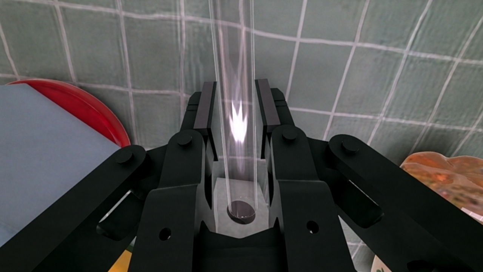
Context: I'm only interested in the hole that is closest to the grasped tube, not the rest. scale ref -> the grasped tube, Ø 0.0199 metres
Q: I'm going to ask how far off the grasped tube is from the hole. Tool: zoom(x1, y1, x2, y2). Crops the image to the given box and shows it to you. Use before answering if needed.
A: zoom(180, 110, 320, 250)
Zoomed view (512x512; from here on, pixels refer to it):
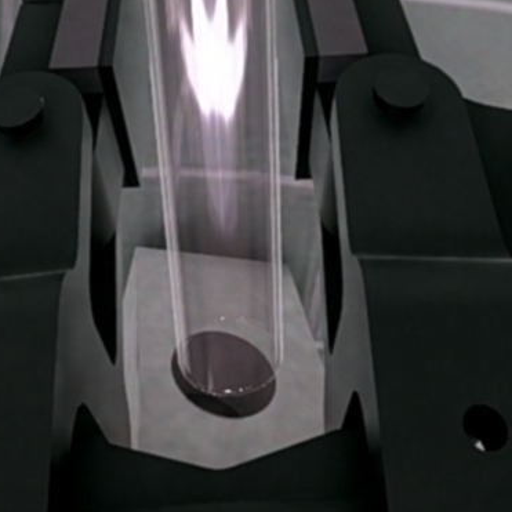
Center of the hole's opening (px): (223, 371)
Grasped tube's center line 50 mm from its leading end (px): (216, 116)
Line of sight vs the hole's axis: 46°
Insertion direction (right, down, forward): [-0.24, 0.89, 0.38]
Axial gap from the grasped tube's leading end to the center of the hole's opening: 3.9 mm
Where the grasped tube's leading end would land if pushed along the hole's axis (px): (225, 369)
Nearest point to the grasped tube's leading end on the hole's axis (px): (228, 356)

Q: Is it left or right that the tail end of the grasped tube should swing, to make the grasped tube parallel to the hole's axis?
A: Right

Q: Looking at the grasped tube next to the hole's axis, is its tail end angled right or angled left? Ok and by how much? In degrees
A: Left, 17°
